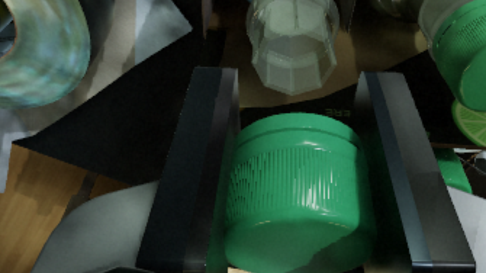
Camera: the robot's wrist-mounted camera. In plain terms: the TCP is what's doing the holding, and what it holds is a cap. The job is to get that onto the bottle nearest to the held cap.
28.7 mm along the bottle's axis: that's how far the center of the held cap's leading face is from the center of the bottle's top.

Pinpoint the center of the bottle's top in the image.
(294, 63)

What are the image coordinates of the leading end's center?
(296, 156)

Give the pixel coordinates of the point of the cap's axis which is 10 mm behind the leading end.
(297, 204)

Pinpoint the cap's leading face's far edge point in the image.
(298, 190)

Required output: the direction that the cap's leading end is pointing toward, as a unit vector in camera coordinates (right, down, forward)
[-0.01, -0.74, 0.67]

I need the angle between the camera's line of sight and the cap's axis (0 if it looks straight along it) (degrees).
55

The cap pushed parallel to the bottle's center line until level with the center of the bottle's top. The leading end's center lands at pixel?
(292, 64)

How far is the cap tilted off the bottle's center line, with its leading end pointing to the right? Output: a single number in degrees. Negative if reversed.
1

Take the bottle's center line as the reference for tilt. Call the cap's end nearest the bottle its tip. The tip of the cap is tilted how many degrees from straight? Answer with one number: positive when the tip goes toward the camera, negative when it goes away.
+4°

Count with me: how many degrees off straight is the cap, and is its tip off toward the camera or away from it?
4 degrees, toward the camera.

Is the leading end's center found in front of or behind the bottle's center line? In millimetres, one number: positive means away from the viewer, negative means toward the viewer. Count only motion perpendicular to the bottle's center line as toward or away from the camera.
0
